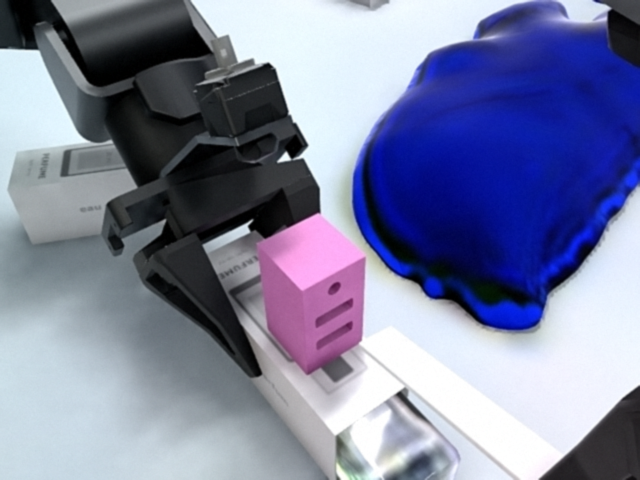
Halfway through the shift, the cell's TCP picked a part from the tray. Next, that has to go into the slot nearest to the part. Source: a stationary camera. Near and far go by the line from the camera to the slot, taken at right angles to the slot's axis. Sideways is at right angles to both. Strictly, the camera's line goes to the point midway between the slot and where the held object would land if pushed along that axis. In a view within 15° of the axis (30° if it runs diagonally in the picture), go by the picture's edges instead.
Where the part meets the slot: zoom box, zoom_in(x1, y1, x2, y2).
zoom_in(280, 230, 530, 480)
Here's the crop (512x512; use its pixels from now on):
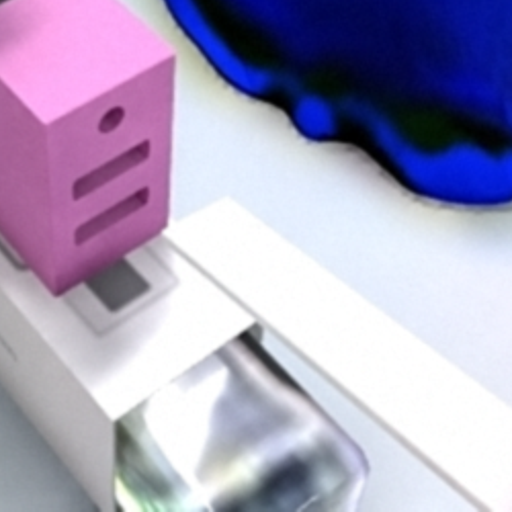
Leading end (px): (195, 218)
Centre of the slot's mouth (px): (111, 169)
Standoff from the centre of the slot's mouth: 19.9 mm
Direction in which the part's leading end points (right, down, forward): [-0.50, -0.33, 0.80]
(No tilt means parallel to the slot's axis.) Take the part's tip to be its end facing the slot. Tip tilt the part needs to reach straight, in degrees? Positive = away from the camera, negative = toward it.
-17°
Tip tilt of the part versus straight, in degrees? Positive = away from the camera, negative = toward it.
+17°
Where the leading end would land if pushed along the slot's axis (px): (131, 155)
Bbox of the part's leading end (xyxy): [159, 195, 229, 243]
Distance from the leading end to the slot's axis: 5.1 mm
